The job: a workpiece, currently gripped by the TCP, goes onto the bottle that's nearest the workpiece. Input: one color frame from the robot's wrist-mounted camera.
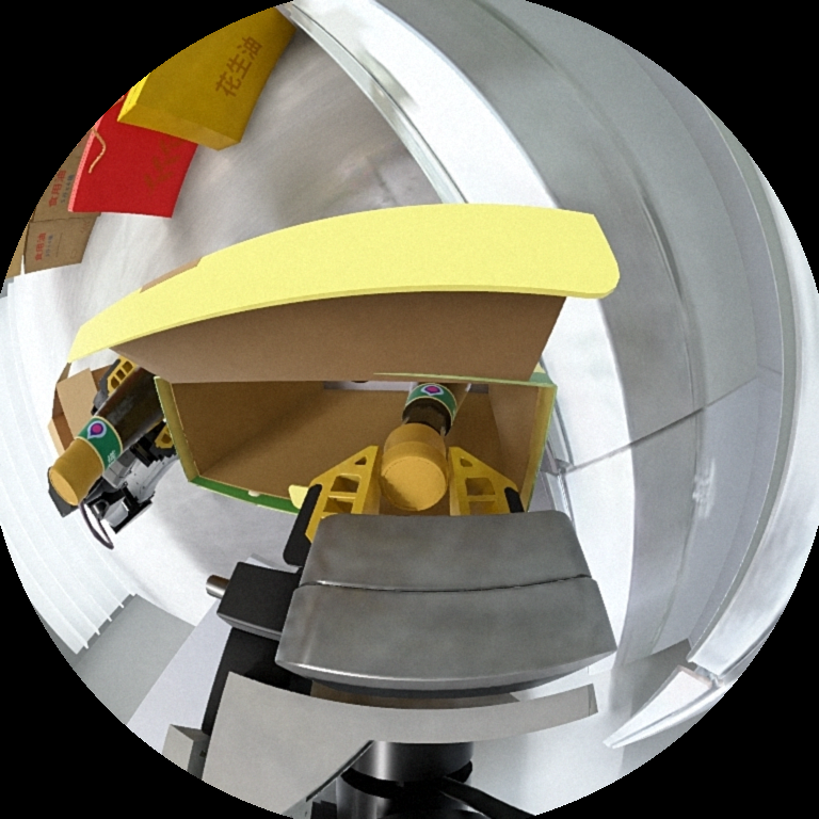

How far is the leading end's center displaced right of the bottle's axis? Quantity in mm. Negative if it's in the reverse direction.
0
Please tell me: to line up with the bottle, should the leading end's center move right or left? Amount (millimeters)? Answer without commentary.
0 mm
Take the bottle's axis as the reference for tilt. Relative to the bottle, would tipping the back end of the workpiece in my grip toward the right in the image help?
No
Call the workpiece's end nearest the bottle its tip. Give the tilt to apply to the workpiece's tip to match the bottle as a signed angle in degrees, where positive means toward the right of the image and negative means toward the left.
+7.5°
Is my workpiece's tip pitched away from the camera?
Yes.
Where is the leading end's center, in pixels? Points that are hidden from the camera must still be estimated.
[414, 451]
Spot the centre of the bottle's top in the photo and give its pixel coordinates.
[419, 441]
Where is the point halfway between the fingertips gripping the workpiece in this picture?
[413, 450]
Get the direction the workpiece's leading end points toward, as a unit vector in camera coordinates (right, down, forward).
[0.05, -0.32, 0.95]
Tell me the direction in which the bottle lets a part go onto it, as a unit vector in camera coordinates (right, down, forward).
[0.20, -0.36, 0.91]
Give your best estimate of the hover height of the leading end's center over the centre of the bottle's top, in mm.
13 mm
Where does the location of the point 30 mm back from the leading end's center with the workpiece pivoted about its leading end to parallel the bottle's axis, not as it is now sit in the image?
[403, 482]
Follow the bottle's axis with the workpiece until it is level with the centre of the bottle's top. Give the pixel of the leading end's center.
[418, 441]
